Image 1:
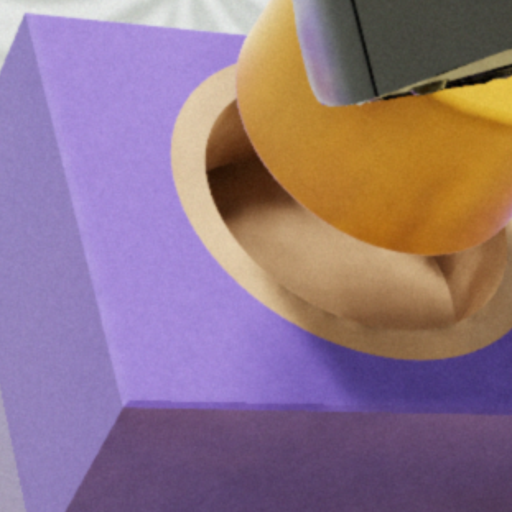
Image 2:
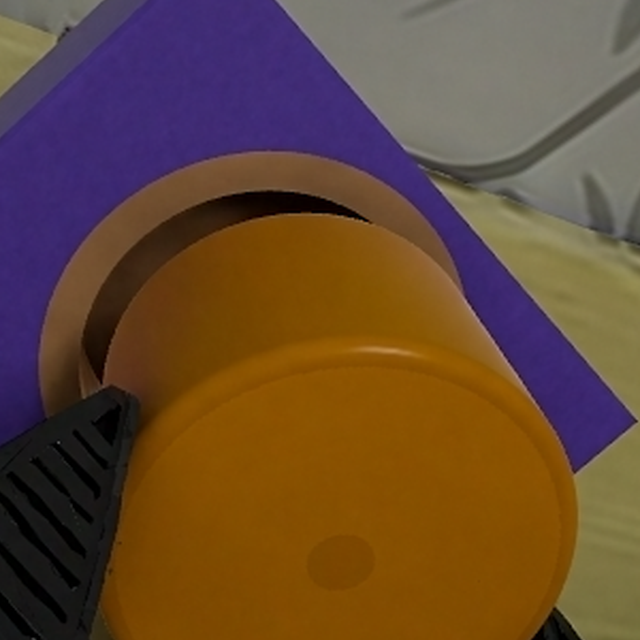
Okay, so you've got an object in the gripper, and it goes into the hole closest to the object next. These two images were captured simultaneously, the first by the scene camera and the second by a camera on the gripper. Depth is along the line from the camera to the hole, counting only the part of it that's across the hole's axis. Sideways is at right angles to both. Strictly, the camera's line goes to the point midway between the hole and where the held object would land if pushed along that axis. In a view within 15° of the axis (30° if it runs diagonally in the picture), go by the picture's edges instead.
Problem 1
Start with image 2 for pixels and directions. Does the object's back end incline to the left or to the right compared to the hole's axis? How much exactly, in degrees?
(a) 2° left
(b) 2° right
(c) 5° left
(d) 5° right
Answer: c
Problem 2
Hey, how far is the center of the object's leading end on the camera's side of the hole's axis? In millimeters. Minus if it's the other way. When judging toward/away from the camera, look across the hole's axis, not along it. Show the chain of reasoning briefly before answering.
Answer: Image 2: leading end at (292, 382), hole at (259, 361)
Image 1: leading end at (379, 127), hole at (359, 200)
Let g be the gap along the axis, d the offset away from image 2's camera, and s the offset to the right in image 2
s ≈ 3.3 mm
In image 2 it looks 4.5 mm out along the axis: 0.48 g + 0.88 d - 0.02 s = 4.5
In image 1 it looks 12.3 mm out along the axis: 0.75 g + 0.2 d + 0.62 s = 12.3
Solving: g = 14.4 mm, d = -2.7 mm
=> 2.7
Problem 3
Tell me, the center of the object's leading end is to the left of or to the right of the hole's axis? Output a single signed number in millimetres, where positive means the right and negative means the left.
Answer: 3.3
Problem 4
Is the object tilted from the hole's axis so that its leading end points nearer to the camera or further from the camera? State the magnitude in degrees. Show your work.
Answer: If it were straight, the object would be seen about 30° from end-on
It's seen about 33° from end-on
Its back end leans 33 - 30 = 3° further from the camera, so its leading end points nearer to the camera
=> 3° nearer
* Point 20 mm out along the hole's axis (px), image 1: (406, 123)
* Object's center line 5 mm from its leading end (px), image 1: (392, 109)
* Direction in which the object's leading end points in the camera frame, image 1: [-0.41, 0.56, 0.72]
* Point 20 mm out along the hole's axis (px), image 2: (285, 426)
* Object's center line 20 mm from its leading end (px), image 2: (315, 468)
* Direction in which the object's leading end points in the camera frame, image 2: [-0.08, -0.35, 0.93]
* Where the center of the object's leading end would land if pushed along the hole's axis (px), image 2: (273, 339)
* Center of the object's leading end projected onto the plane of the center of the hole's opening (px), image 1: (346, 182)
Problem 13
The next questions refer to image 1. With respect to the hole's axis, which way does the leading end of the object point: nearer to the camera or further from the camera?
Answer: Further
